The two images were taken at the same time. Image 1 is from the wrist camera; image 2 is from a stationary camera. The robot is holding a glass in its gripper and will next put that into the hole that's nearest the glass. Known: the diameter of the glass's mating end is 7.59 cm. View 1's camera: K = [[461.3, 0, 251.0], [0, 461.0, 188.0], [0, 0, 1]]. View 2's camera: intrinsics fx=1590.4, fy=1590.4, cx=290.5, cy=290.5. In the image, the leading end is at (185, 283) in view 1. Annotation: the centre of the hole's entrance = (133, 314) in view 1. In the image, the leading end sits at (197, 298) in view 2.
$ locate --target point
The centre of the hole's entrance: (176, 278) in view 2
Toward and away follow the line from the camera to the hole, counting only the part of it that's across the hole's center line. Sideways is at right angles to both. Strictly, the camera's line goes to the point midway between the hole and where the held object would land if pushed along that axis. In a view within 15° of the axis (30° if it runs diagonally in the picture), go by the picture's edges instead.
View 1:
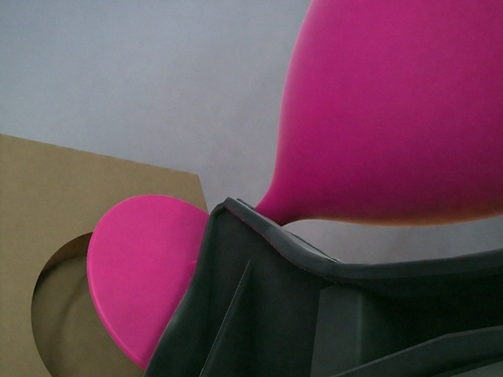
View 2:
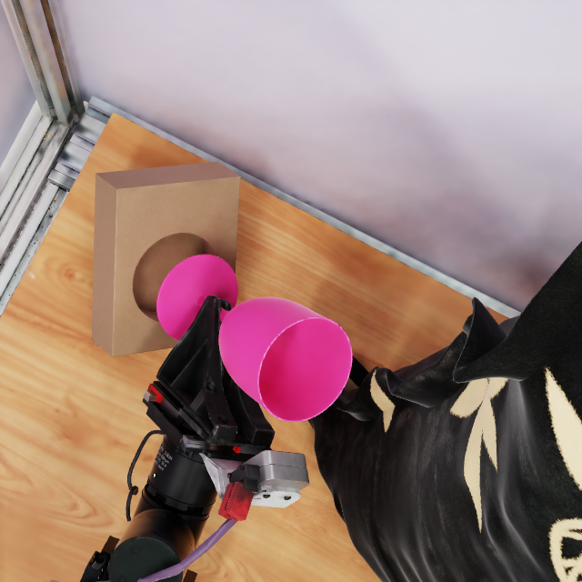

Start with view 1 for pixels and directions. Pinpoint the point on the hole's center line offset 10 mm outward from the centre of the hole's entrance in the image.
(145, 304)
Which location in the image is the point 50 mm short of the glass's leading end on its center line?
(277, 208)
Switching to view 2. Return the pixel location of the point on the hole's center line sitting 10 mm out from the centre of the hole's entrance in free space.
(181, 282)
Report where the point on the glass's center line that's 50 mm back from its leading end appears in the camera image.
(227, 318)
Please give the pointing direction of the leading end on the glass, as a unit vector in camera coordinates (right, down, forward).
[-0.53, -0.31, 0.79]
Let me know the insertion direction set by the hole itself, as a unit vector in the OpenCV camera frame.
[-0.49, -0.35, 0.80]
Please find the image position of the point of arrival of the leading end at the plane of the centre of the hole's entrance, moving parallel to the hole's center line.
(177, 282)
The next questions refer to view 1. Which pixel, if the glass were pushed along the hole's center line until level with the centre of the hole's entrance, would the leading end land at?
(137, 323)
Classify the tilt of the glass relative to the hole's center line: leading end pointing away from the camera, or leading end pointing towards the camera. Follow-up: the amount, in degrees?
towards, 3°
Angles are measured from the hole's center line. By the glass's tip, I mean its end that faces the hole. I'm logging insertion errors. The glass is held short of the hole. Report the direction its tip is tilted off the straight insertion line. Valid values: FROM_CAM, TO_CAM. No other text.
TO_CAM
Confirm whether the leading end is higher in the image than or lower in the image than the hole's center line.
lower
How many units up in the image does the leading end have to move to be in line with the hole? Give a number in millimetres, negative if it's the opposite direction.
+4
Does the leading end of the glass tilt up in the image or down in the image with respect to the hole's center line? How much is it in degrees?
0°
